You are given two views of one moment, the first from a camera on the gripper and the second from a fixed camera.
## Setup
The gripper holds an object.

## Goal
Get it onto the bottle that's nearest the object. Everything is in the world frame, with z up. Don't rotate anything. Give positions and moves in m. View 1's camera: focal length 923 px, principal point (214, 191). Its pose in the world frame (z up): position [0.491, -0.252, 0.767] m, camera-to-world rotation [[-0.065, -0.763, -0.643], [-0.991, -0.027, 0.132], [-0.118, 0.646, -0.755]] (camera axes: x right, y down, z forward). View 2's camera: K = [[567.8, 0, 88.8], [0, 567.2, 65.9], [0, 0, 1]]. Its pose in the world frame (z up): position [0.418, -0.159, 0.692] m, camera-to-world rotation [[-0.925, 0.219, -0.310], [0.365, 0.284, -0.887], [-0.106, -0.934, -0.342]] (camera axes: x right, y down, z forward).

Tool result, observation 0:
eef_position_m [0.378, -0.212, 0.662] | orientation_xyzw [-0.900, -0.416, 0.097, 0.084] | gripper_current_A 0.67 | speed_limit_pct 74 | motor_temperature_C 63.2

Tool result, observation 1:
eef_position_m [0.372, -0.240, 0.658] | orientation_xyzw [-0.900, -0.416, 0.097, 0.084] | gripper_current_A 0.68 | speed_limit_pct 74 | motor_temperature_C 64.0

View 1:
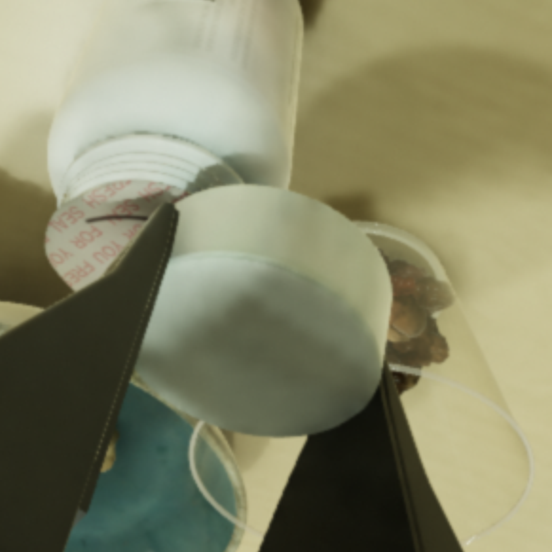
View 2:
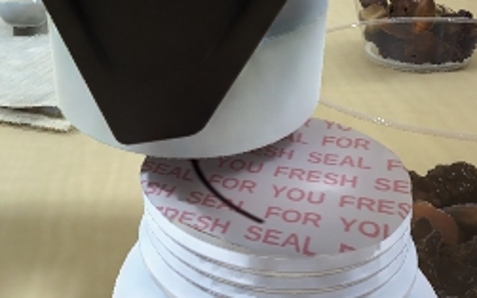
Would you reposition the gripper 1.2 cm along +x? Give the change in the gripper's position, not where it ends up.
[0.012, 0.000, 0.000]

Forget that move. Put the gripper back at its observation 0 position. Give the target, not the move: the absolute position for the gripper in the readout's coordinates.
[0.378, -0.212, 0.662]
